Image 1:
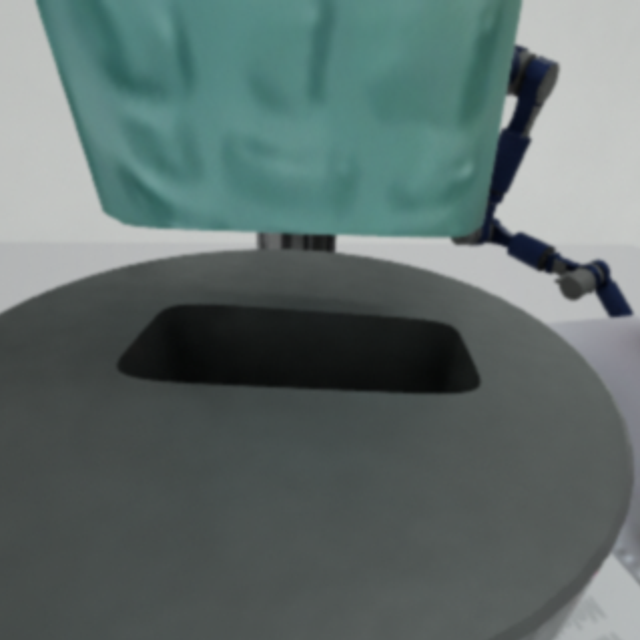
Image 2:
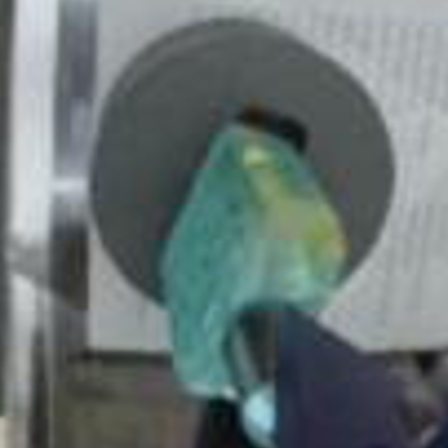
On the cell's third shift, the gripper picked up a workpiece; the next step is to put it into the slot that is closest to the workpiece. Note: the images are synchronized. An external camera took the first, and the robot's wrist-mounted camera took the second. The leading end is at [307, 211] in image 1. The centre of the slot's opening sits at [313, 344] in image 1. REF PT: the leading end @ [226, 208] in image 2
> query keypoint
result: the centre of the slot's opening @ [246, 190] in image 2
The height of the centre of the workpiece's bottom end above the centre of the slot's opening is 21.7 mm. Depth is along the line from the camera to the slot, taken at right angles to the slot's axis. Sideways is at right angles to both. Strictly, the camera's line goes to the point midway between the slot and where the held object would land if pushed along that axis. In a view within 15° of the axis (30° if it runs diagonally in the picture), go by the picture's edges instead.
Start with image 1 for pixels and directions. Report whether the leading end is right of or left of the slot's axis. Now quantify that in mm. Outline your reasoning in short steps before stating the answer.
Leading end at [307, 211], slot at [313, 344]
Gap along the axis ≈ 21.7 mm
Pushed straight in, it lands at [306, 320]
Its miss has a component of 8.2 px left
Scale that way ≈ 5.19 px/mm
Offset = 8.2 / 5.19 = 1.6 mm
Final answer: Left, 1.6 mm
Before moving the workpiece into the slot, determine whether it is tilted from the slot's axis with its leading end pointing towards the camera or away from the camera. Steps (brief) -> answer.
If it were straight, the workpiece would be seen about 77° from end-on
It's seen about 75° from end-on
Its rear end leans 77 - 75 = 2° towards the camera, so its leading end points away from the camera
Final answer: Away
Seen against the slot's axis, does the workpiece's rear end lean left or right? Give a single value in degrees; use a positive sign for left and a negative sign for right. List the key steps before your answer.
Leading end at [307, 211]
20 mm back along its center line: [300, 78]
If it were straight, that would be at [309, 78]
The difference has a component of 9.4 px left
At about 6.72 px/mm, that's 9.4 / 6.72 = 1.4 mm
Its rear end leans asin(1.4 / 20) = 4° that way, so its leading end points right
Final answer: 4
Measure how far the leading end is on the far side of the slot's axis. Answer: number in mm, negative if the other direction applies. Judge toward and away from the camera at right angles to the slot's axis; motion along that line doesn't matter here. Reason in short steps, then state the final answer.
Image 1: leading end at [307, 211], slot at [313, 344]
Image 2: leading end at [226, 208], slot at [246, 190]
Let g be the gap along the axis, d the offset away from image 1's camera, and s the offset to the right in image 1
s ≈ -1.6 mm
In image 1 it looks 23.7 mm out along the axis: 0.87 g + 0.5 d + 0.01 s = 23.7
In image 2 it looks 3.1 mm out along the axis: 0.36 g - 0.61 d - 0.71 s = 3.1
Solving: g = 21.7 mm, d = 9.6 mm
Final answer: 9.6
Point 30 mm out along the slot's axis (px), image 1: [318, 172]
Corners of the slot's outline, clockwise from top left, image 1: [169, 300], [454, 321], [489, 397], [100, 379]
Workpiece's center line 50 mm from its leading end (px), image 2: [250, 284]
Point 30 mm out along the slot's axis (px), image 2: [259, 220]
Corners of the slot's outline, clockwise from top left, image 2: [242, 101], [314, 127], [249, 272], [178, 249]
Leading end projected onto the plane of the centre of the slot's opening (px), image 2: [219, 187]
